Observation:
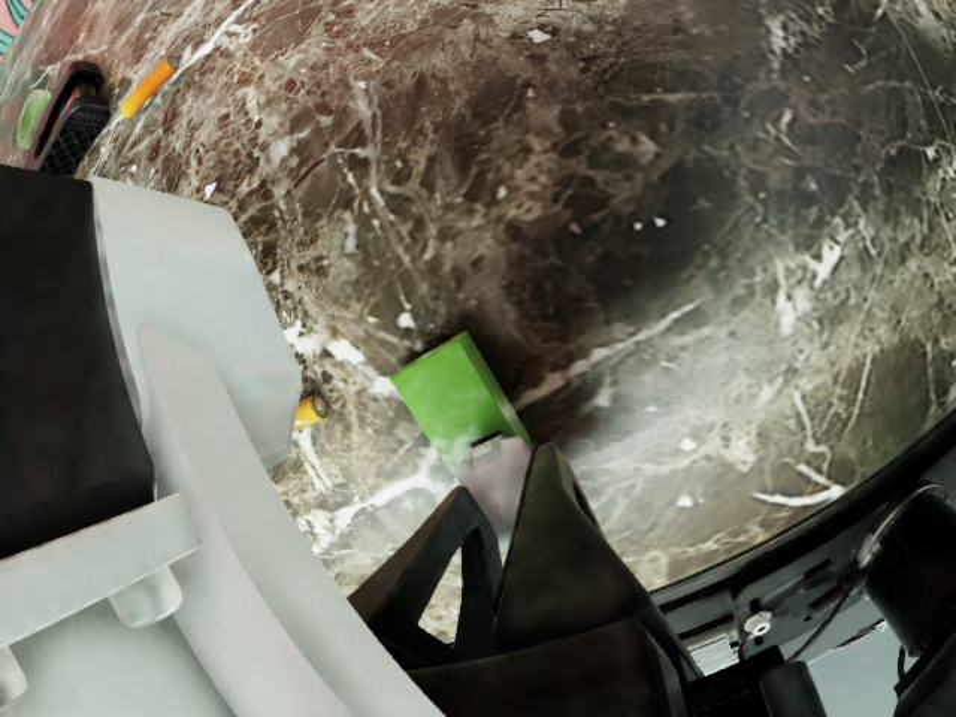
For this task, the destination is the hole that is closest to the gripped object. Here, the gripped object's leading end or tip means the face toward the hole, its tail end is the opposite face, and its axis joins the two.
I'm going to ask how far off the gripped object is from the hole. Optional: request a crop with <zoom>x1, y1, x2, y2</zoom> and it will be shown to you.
<zoom>410, 350, 560, 500</zoom>
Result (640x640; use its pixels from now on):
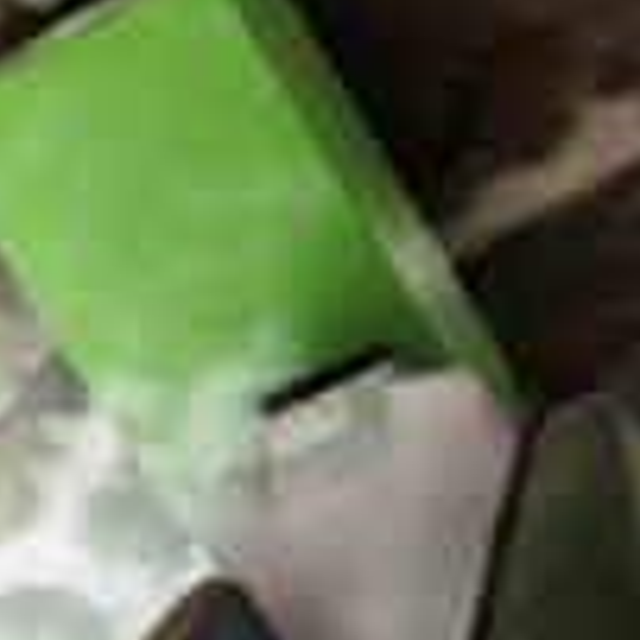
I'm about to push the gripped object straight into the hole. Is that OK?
No. Shift the gripped object 3 mm to the far side. Then slide it straight in.
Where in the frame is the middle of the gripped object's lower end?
[339, 394]
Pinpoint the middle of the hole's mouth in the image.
[336, 393]
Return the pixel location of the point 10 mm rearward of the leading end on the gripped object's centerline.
[320, 454]
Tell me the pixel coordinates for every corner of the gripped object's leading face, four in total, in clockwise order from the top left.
[273, 411], [392, 354], [405, 376], [286, 432]
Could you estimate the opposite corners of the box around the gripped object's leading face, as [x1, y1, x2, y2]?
[273, 354, 405, 432]
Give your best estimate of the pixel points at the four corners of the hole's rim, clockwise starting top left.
[261, 400], [384, 341], [412, 386], [289, 444]
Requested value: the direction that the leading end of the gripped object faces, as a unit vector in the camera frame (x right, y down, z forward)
[0.16, -0.23, 0.96]
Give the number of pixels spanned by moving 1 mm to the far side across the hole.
11.2
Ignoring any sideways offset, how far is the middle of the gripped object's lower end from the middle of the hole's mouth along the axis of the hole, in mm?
6 mm
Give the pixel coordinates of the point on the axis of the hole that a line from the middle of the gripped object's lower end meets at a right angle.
[325, 427]
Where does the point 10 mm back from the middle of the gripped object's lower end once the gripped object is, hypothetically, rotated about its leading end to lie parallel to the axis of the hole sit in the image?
[319, 455]
